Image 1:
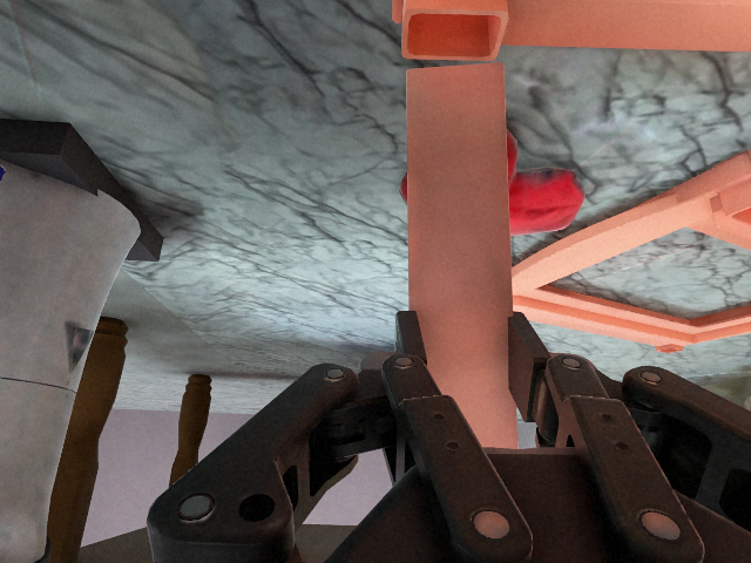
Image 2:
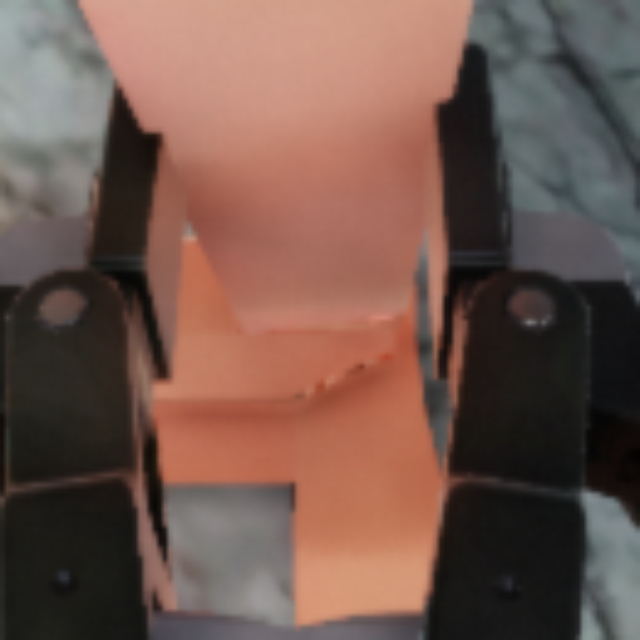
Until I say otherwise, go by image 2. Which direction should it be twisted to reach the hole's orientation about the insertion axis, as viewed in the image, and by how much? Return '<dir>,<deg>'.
clockwise,7.1

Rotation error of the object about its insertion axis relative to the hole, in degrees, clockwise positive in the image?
-7.1

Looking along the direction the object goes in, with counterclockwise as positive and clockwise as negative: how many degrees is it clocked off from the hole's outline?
7.1°

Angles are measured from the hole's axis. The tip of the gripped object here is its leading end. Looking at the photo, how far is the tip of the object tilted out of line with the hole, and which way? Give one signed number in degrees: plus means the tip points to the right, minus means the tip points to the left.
2.2°

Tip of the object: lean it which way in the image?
Left

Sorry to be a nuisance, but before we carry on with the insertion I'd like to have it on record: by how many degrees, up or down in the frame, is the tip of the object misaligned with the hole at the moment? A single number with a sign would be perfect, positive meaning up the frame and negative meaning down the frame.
-14.5°

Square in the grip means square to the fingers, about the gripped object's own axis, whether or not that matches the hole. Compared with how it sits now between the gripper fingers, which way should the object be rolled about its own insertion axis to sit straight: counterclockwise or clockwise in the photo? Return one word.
clockwise
